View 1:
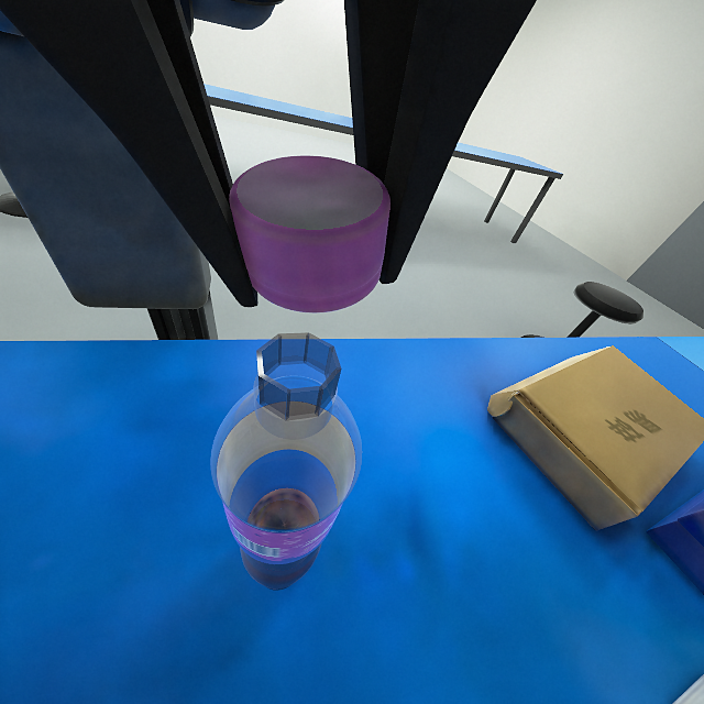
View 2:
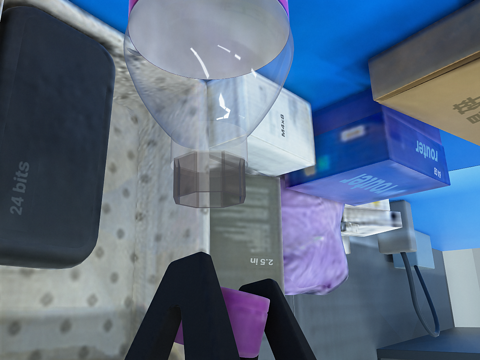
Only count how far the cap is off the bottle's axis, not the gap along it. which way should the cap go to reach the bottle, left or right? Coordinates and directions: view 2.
left
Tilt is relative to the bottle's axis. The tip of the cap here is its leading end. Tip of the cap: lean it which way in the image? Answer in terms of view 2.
Left
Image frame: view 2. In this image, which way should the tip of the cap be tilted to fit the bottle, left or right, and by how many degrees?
Left, 13 degrees
